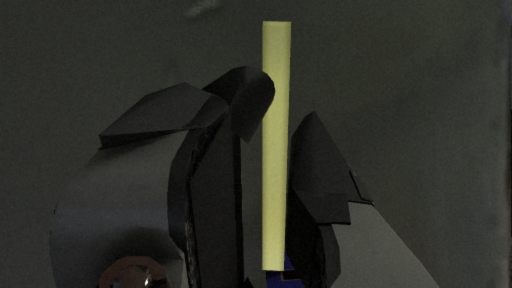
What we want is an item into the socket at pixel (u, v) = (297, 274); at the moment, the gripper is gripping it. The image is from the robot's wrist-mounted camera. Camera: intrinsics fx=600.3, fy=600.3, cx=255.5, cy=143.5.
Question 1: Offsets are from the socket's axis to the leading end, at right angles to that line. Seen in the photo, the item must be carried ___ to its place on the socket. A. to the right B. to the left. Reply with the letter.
A

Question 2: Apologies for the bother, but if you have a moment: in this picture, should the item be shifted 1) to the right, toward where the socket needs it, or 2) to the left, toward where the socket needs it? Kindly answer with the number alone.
1

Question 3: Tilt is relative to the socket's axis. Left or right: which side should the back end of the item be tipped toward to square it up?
Left

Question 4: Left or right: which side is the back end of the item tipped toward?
Right

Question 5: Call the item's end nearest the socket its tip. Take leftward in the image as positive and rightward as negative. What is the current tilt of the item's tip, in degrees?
3°

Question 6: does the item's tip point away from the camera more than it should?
yes

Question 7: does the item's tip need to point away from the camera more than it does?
no

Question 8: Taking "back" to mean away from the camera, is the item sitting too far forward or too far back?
too far back

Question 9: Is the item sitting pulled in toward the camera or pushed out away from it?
Pushed out away from the camera, 1.7 mm.

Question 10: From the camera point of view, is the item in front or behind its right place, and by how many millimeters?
Behind, 1.7 mm
